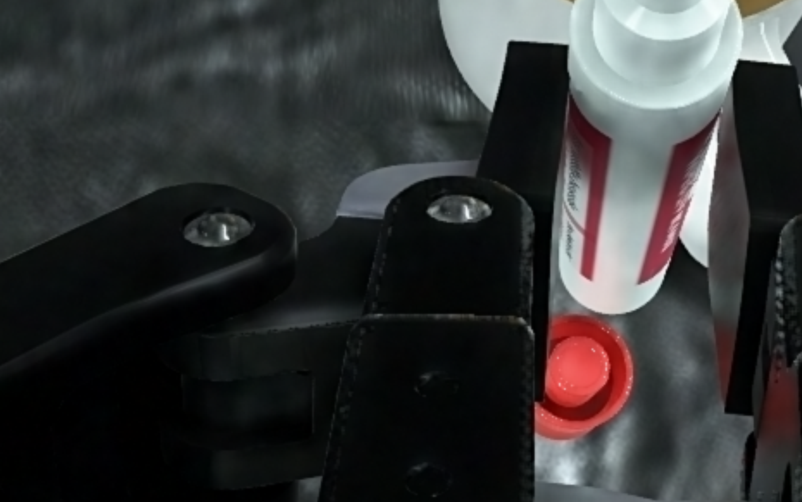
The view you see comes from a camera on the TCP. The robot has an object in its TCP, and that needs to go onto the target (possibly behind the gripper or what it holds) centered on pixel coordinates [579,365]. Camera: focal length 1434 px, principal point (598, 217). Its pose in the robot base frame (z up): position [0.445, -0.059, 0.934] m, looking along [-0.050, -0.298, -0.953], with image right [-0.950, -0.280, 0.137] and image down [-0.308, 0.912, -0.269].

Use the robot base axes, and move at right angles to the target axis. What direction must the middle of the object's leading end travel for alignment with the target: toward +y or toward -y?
+y
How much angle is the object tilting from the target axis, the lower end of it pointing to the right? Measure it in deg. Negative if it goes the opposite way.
5.7
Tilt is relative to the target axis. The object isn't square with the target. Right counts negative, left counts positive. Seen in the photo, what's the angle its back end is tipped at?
5.7°
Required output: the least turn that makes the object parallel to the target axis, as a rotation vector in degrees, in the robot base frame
[1, -6, 0]
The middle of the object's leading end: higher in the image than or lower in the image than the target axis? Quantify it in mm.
higher, 15.8 mm
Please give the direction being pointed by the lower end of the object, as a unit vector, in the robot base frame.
[-0.10, -0.02, -0.99]
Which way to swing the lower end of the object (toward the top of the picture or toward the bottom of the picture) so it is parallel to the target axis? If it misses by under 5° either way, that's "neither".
neither
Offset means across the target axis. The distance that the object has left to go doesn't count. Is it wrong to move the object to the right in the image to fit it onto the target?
Yes
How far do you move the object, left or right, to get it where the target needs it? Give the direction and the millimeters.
4.6 mm left
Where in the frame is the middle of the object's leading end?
(612, 263)
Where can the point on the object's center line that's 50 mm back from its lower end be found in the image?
(630, 164)
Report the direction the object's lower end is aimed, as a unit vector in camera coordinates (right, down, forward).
[-0.04, 0.28, 0.96]
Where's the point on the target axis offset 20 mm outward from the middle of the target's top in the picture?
(597, 342)
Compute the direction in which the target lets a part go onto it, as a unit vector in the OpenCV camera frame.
[-0.14, 0.27, 0.95]
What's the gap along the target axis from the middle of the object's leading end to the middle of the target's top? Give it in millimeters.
Unclear when looking along the axis: roughly 0 to 20 mm. A side view would settle it.
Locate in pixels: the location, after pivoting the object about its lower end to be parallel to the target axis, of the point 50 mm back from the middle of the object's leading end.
(670, 168)
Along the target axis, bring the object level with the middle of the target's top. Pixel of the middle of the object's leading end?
(608, 269)
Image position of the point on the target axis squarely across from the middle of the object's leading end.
(583, 361)
